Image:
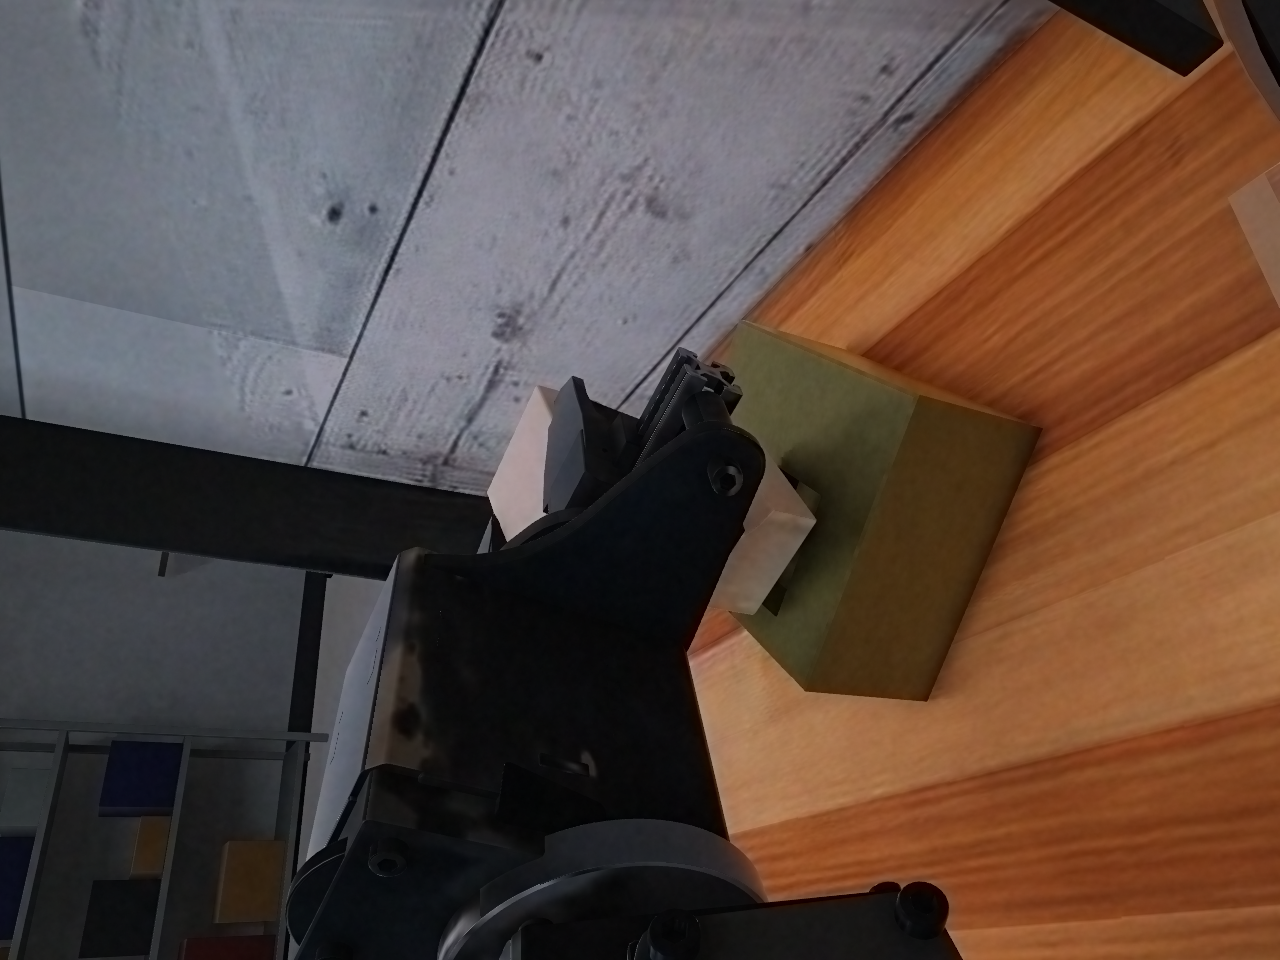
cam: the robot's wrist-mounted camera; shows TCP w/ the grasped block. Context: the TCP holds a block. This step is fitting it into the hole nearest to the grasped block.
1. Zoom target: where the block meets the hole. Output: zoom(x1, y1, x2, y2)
zoom(430, 300, 930, 800)
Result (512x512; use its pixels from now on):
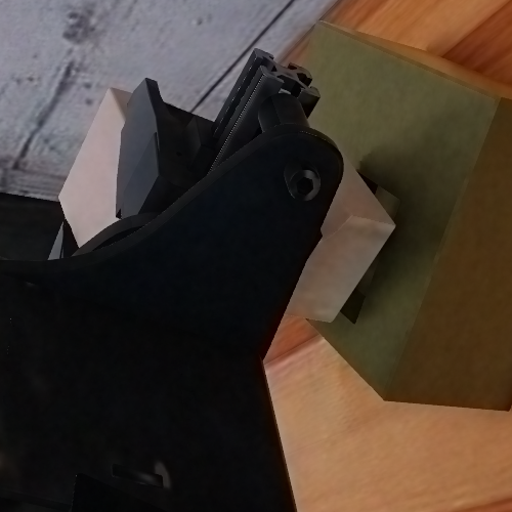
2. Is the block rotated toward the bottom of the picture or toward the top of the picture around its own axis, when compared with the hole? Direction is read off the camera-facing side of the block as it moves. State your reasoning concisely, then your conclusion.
Across its leading end, its midline runs from [307, 283] to [369, 186]
Matched to the hole, that would run from [314, 293] to [360, 177]
So it's rolled about 16° toward the bottom of the picture
So: Down
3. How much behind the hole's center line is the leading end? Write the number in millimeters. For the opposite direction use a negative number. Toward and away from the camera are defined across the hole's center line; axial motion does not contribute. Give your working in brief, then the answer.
Leading end at [337, 236], hole at [344, 238]
Gap along the axis ≈ 6.1 mm
Pushed straight in, it lands at [358, 239]
Its miss has a component of 14.1 px toward the viewer
Scale that way ≈ 2.36 px/mm
Offset = 14.1 / 2.36 = 6.0 mm
So: -6.0
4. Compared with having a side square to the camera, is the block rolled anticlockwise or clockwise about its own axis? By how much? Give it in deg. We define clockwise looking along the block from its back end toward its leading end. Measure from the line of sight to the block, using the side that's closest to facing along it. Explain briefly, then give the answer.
Across its leading end, its midline runs from [307, 283] to [369, 186]
Square to the camera, that would run from [324, 298] to [349, 173]
So it's rolled about 32° clockwise
So: Clockwise, 32°
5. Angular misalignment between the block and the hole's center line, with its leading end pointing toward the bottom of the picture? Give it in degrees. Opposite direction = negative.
+1
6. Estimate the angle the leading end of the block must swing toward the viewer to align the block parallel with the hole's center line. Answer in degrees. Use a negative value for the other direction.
+4
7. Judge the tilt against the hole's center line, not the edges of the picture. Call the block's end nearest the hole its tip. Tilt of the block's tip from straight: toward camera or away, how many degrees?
Away, 4°
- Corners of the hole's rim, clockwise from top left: [335, 156], [401, 200], [354, 327], [295, 271]
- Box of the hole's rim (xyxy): [295, 156, 401, 327]
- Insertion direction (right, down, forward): [0.88, 0.17, 0.44]
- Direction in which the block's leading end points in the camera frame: [0.85, 0.18, 0.50]
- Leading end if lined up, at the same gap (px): [323, 234]
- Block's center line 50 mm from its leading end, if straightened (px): [143, 202]
